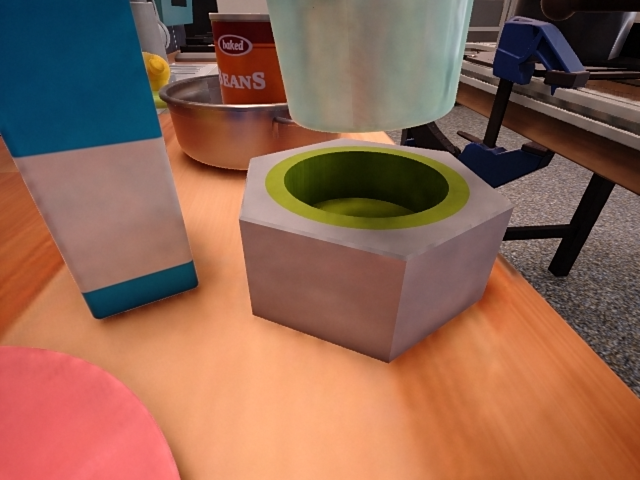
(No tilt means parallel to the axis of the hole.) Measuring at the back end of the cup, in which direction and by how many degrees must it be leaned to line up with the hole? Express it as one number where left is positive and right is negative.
-6°
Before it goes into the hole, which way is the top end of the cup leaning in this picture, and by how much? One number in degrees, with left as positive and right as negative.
6°
